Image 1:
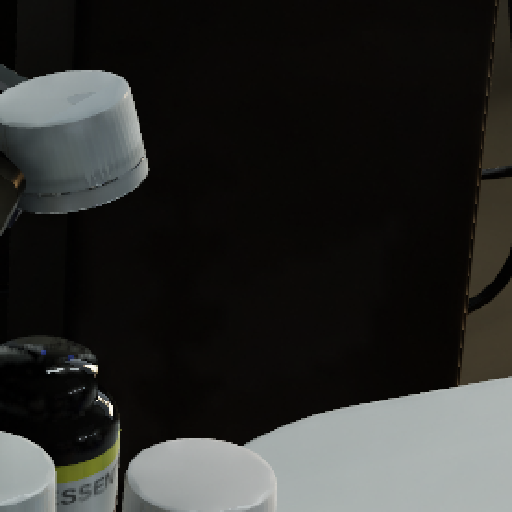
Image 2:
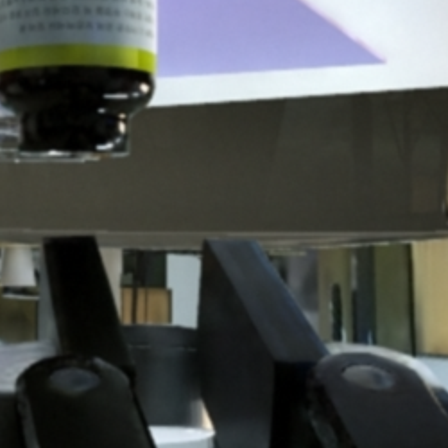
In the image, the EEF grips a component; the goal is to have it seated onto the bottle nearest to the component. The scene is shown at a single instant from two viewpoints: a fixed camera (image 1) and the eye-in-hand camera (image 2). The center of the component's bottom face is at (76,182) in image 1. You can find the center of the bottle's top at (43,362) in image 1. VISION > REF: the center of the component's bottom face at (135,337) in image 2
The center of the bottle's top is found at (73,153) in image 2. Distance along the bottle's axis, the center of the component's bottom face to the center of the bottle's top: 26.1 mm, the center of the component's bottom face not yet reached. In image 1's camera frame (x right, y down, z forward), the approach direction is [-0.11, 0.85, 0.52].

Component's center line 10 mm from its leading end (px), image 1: (63,120)
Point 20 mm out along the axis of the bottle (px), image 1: (47,244)
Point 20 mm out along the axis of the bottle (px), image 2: (73,293)
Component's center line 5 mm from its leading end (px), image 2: (136,372)
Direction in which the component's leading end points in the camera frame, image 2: [0.00, -0.94, 0.35]
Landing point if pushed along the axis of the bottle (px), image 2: (135,155)
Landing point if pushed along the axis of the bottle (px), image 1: (70,335)
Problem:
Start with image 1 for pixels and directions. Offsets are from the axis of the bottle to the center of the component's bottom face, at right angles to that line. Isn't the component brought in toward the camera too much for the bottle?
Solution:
No
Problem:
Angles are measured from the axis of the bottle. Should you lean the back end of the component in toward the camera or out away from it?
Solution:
toward
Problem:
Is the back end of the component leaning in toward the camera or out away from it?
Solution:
away
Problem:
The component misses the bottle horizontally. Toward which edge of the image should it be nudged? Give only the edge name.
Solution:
left
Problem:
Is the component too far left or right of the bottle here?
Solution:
right
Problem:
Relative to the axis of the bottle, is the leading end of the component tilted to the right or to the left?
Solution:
Right
